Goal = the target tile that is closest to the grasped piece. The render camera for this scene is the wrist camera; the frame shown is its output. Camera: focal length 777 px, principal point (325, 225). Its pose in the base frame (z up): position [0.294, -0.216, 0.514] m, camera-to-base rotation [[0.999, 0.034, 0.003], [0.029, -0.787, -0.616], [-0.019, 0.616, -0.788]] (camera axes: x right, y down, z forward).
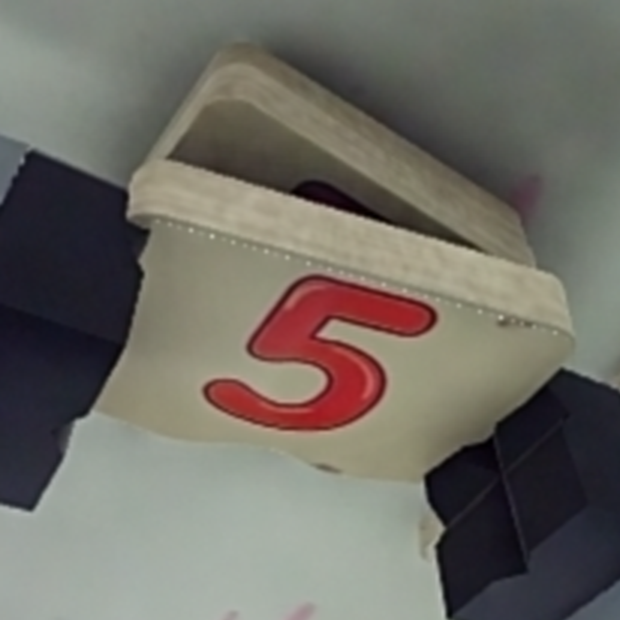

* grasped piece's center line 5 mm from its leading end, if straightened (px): (308, 368)
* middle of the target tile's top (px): (306, 301)
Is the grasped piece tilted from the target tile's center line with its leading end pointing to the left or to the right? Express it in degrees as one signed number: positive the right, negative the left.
1
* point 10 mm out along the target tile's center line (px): (301, 387)
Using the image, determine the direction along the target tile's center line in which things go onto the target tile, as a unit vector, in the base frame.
[0.00, 0.00, -1.00]
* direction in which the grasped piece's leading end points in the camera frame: [0.05, -0.70, 0.71]
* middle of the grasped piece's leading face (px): (310, 325)
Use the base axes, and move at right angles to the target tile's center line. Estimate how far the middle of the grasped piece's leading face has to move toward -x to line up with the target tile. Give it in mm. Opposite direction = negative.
0.5
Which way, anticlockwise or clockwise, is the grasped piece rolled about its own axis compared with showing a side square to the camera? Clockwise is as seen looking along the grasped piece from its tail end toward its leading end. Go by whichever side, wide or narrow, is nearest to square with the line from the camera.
clockwise
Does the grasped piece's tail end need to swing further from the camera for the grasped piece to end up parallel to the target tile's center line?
no
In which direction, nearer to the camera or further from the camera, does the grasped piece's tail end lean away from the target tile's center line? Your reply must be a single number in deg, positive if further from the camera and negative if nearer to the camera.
7
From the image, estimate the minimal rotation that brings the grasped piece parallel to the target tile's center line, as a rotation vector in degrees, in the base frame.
[-7, 1, 0]
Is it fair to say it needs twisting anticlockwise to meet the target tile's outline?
No
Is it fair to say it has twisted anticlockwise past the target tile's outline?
Yes
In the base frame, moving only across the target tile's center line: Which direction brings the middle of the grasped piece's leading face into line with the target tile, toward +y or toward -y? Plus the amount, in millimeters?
0.0 mm
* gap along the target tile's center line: 3.0 mm
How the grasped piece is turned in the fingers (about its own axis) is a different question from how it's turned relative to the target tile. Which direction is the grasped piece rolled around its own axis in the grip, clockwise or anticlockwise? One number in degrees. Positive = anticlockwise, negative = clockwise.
9
